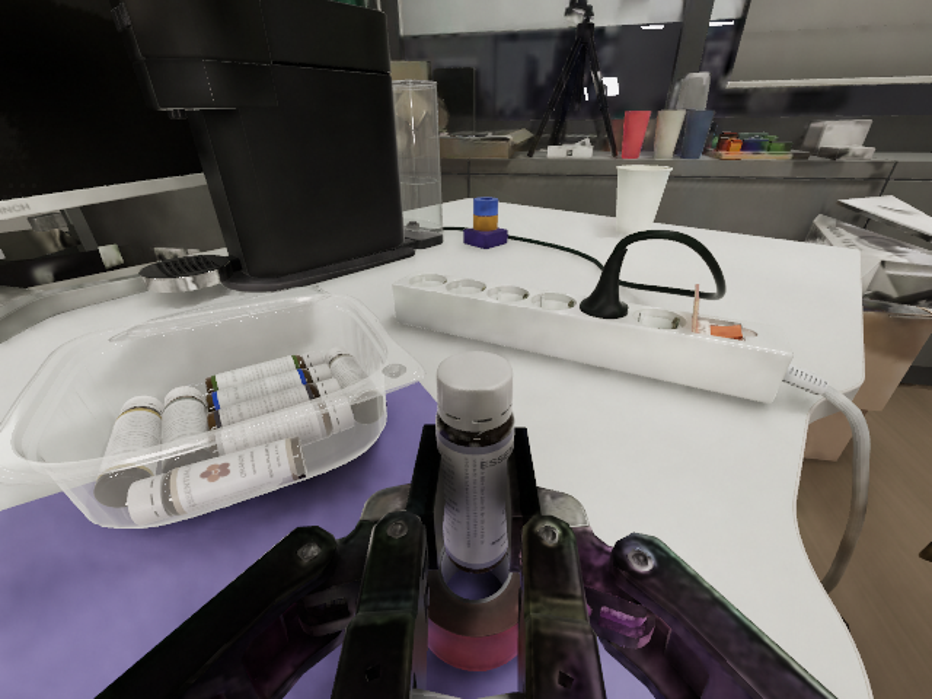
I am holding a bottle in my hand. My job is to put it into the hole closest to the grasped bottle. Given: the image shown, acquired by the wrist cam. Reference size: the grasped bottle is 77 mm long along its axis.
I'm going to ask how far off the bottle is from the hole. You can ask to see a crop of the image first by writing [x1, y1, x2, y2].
[230, 310, 610, 690]
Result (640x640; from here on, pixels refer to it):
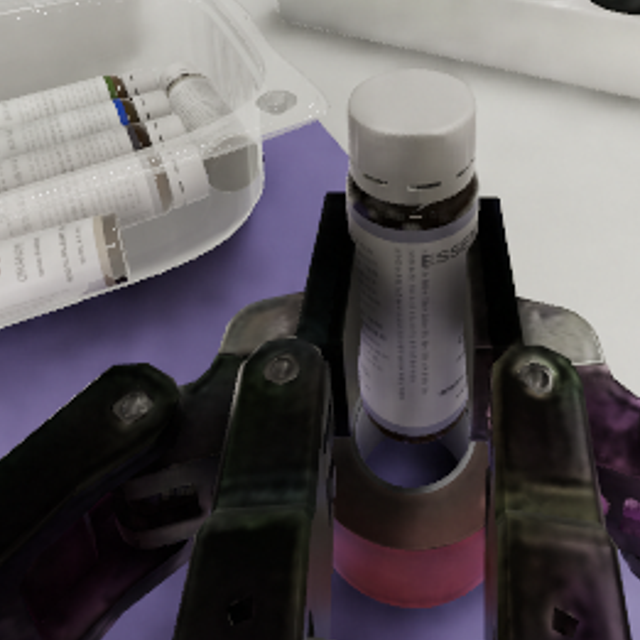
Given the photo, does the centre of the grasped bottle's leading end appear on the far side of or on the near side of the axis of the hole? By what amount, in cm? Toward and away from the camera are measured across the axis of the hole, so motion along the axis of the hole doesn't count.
0.17 cm to the near side
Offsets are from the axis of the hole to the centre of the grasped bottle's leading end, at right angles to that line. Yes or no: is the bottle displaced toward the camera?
Yes
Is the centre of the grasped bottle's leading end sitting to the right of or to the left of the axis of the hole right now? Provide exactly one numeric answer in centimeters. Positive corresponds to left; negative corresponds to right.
-0.02
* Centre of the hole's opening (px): (413, 427)
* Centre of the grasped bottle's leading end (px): (414, 394)
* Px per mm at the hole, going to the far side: 4.1
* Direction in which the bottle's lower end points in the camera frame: [0.02, 0.87, 0.49]
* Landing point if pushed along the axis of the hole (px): (414, 434)
